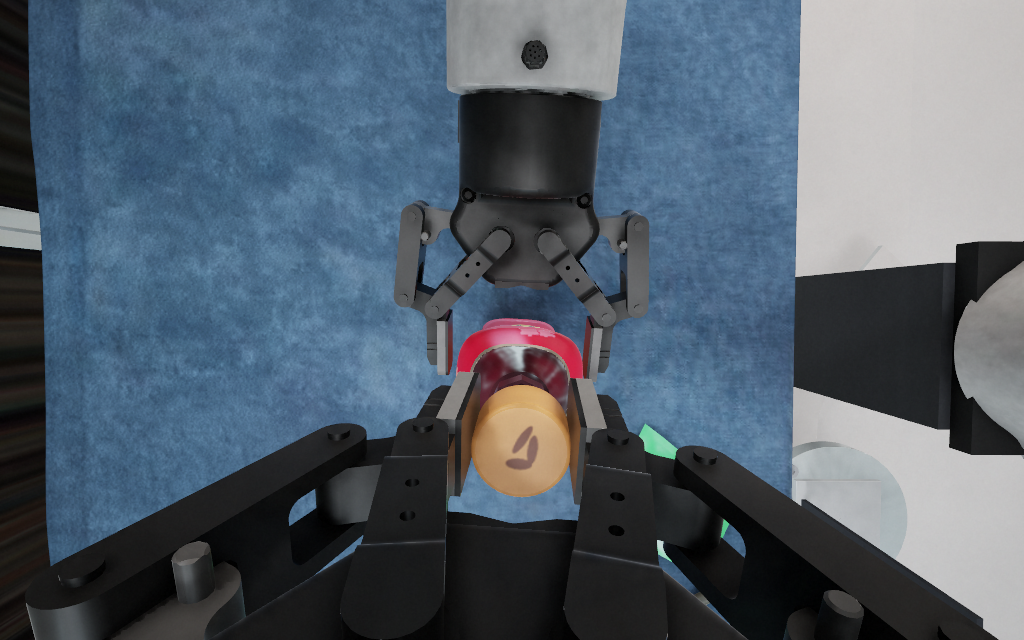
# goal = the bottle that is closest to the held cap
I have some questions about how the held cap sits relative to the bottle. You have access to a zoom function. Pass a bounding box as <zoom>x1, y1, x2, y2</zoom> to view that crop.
<zoom>460, 330, 620, 490</zoom>
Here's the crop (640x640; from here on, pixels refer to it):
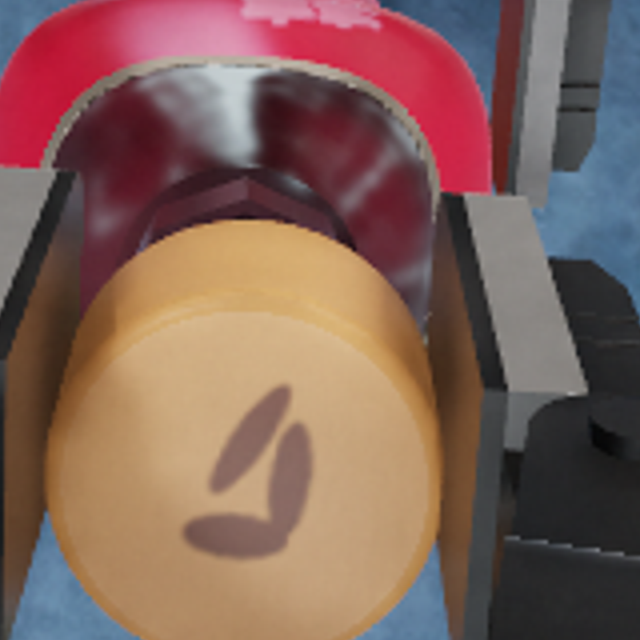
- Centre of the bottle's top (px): (240,326)
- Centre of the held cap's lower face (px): (248,395)
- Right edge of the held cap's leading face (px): (433,398)
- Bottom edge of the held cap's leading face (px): (248,568)
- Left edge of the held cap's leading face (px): (65,393)
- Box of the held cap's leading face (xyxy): [66, 219, 432, 567]
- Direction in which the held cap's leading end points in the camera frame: [0.04, -0.16, 0.99]
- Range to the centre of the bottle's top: 19.3 cm
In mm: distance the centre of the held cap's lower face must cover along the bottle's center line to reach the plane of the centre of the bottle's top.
Hard to tell when looking along the axis: probably 18 to 38 mm. A side view would help.
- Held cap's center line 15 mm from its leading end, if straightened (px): (251,447)
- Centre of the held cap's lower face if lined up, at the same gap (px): (244,403)
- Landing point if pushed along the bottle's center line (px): (244,320)
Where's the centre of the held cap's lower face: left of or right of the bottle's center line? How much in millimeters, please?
Right, 0.4 mm
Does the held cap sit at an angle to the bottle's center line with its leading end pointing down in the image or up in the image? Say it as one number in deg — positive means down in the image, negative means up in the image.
-7
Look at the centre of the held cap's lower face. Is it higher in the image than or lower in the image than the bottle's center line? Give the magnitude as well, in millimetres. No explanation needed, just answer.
Higher, 0.6 mm
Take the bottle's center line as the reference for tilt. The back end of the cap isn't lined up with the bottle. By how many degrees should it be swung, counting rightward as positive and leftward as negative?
+2°
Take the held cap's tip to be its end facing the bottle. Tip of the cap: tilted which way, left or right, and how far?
2° to the right
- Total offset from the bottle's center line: 0.7 mm
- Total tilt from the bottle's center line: 8 degrees
